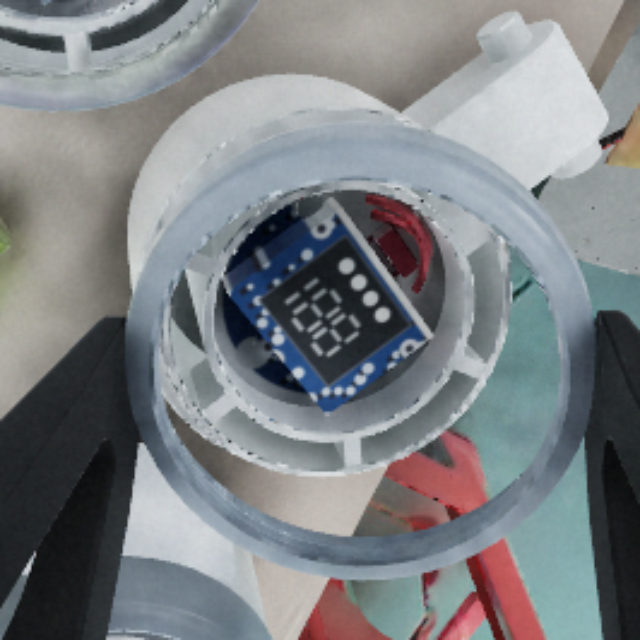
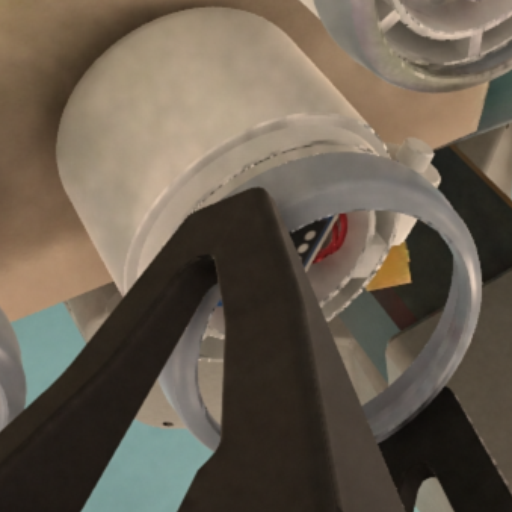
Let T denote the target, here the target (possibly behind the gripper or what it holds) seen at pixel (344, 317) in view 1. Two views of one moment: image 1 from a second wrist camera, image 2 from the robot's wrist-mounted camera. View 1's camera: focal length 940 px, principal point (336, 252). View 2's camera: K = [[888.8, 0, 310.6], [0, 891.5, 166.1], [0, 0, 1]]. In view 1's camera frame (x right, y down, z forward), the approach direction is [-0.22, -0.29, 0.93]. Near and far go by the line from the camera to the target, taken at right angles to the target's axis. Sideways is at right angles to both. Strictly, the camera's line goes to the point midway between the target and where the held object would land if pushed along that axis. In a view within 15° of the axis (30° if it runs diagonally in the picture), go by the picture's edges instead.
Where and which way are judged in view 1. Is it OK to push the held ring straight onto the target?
No. Swing the held ring's rear end 16° to the right, pivoting on its leading end. Then slide it straight on.
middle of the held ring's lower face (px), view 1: (359, 347)
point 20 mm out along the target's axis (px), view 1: (381, 375)
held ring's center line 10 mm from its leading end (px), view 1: (356, 378)
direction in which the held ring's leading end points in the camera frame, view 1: [0.06, -0.28, 0.96]
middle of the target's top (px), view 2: (286, 265)
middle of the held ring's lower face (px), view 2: (314, 304)
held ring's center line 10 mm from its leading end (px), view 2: (337, 337)
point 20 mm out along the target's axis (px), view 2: (342, 342)
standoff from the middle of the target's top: 10.8 mm
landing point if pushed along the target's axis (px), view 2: (285, 264)
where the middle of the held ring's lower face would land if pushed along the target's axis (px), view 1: (341, 318)
